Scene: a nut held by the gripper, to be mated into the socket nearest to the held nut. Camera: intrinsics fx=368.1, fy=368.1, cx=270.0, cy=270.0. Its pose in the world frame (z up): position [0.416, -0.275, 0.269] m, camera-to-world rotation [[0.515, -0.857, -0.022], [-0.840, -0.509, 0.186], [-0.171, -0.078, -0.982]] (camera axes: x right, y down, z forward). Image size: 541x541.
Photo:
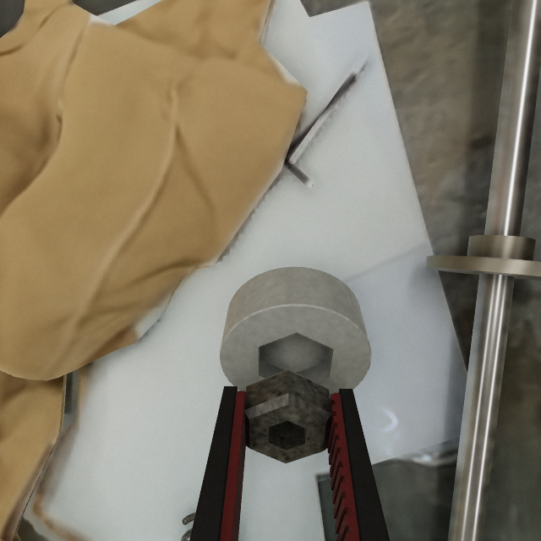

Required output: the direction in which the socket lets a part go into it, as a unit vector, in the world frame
[0.49, 0.42, -0.77]
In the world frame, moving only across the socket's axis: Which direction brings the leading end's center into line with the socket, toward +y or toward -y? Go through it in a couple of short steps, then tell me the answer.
Move to the right ≈ 3.6 mm, along [0.53, -0.84, -0.12]
Move away from the viewer ≈ 0.2 mm, along [-0.69, -0.35, -0.63]
y: 3.6 × -0.84 + 0.2 × -0.35 = -3.1 mm
So: -y
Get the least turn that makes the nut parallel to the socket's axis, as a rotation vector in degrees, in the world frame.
[4, -6, -1]
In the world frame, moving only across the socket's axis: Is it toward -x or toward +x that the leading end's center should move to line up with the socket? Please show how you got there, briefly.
Move to the right ≈ 3.6 mm, along [0.53, -0.84, -0.12]
Move away from the viewer ≈ 0.2 mm, along [-0.69, -0.35, -0.63]
x: 3.6 × 0.53 + 0.2 × -0.69 = 1.8 mm
So: +x
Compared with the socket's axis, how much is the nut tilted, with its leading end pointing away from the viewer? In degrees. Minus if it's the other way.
7
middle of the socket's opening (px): (294, 362)
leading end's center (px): (286, 401)
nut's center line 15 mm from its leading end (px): (286, 434)
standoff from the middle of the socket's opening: 19.1 mm
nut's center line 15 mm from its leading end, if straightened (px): (286, 437)
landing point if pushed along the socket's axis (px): (286, 362)
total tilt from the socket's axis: 7°
